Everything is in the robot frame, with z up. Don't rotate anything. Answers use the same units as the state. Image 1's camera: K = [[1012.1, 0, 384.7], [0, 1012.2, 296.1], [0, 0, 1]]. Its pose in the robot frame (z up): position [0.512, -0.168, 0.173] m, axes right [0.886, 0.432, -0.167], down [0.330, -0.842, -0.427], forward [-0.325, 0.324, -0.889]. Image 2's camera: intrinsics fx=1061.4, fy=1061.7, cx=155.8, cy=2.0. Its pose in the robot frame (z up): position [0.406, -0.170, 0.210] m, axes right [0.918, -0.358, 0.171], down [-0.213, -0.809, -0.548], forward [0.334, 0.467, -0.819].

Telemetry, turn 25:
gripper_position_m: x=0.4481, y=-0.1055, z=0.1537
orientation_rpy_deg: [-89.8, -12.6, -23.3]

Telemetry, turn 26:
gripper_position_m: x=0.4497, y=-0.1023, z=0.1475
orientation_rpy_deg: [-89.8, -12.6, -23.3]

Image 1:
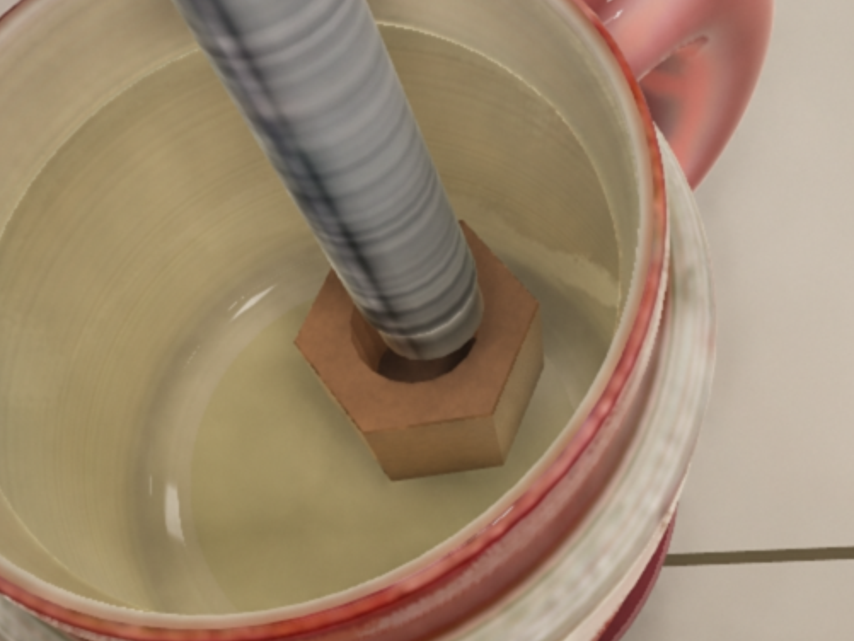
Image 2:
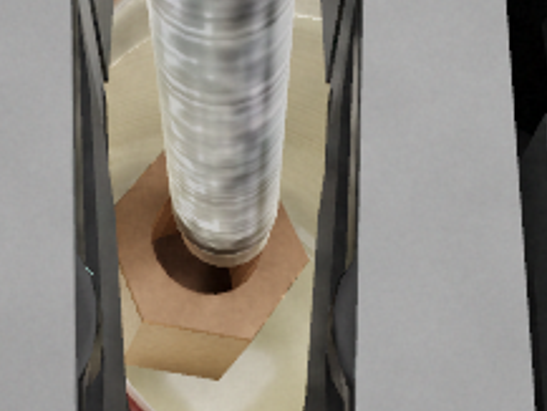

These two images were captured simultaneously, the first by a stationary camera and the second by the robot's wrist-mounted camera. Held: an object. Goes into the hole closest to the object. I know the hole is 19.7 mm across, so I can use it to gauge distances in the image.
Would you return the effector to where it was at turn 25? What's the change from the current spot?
x=-0.0016, y=-0.0032, z=0.0062
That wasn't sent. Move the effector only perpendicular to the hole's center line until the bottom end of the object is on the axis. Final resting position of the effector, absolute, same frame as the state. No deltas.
x=0.4463, y=-0.1029, z=0.1475
